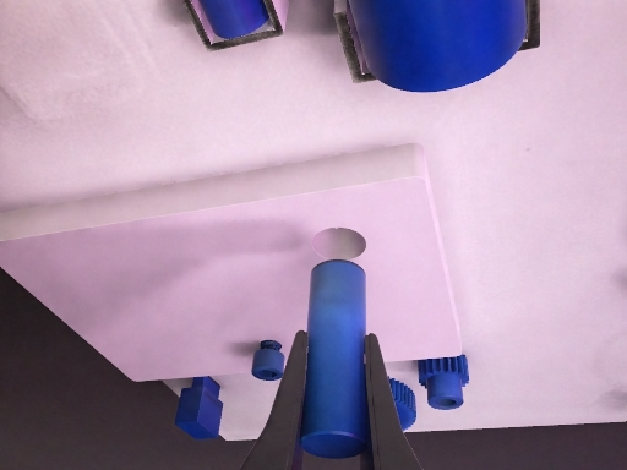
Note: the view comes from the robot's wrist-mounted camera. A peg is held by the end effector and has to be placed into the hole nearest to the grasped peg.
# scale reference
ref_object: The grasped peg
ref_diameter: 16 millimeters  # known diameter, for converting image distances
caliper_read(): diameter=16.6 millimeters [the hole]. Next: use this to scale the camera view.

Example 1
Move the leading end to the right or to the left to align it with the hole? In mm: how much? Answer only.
0.1 mm left
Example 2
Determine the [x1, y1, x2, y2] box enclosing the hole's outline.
[312, 228, 365, 260]
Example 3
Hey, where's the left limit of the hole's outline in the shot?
(312, 243)
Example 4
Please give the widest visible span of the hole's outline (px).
53
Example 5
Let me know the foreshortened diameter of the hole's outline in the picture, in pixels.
33
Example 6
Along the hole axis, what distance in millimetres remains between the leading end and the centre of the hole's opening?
16.6 mm
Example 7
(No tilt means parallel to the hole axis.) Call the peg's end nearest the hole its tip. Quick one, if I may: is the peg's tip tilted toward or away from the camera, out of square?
Away
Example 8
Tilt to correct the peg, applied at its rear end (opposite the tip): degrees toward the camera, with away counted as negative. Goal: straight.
-2°
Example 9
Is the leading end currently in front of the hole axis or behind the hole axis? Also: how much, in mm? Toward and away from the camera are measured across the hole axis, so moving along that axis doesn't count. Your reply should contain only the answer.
7.1 mm in front
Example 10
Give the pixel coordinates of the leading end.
(338, 275)
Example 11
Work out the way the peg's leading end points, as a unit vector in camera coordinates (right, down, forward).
[0.05, -0.76, 0.65]
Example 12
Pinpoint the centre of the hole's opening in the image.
(339, 244)
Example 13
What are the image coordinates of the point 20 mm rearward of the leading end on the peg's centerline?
(336, 335)
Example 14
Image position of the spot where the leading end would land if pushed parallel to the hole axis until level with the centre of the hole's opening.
(340, 230)
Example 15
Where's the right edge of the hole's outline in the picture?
(366, 246)
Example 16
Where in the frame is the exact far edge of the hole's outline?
(338, 260)
